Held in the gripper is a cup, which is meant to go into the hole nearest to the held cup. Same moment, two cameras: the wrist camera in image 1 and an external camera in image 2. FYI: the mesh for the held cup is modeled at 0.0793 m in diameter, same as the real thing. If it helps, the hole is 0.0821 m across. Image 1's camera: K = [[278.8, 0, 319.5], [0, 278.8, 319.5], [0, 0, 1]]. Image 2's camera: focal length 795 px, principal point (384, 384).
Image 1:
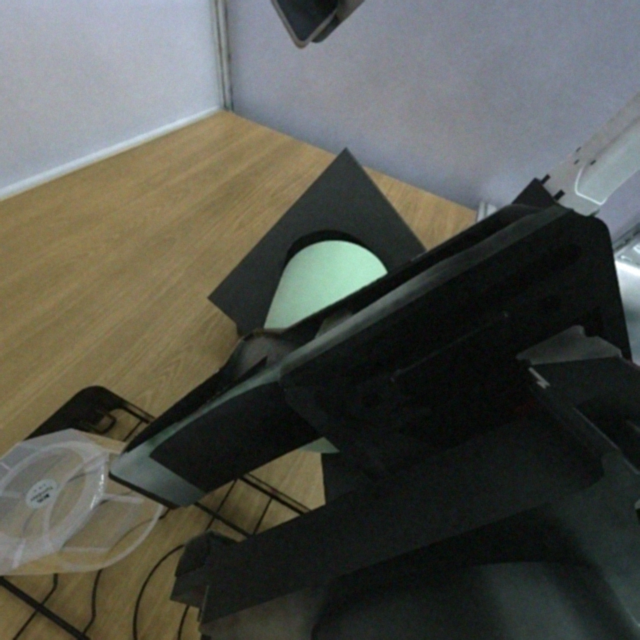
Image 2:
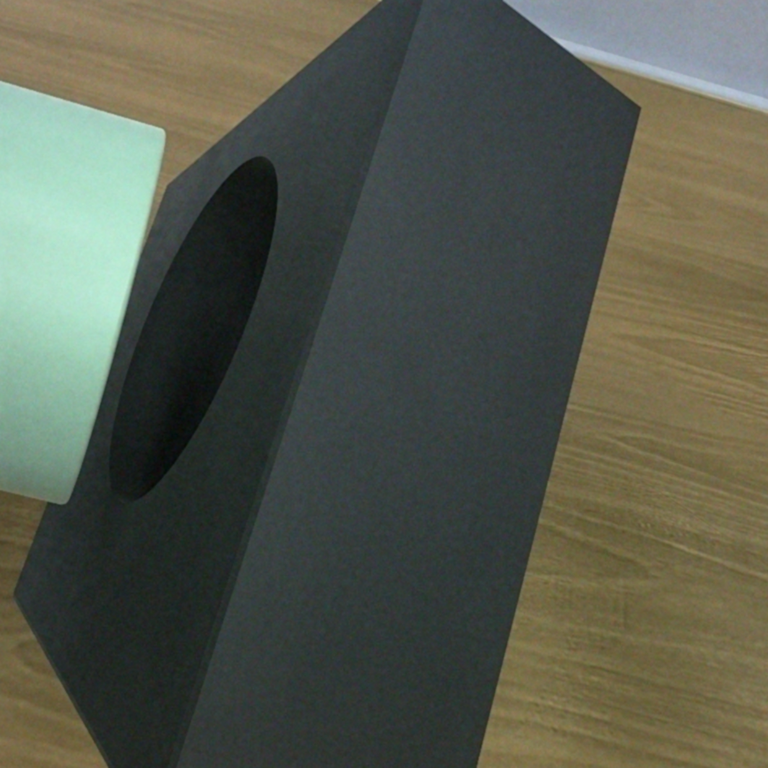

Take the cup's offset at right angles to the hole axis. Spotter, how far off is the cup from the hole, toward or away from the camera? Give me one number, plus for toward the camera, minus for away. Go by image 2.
+5.1 mm

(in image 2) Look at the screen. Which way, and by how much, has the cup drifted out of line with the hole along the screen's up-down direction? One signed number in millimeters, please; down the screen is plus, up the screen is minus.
+4.0 mm

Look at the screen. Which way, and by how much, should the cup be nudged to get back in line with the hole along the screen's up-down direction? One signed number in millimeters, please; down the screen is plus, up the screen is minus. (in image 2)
-4.0 mm

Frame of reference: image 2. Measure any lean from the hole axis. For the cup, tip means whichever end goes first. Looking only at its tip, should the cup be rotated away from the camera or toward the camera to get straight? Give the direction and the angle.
Away from the camera, 7°

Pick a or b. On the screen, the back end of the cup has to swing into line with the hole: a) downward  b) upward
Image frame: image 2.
b

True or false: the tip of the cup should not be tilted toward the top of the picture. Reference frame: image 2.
True

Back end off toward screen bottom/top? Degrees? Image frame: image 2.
Toward screen bottom, 7°
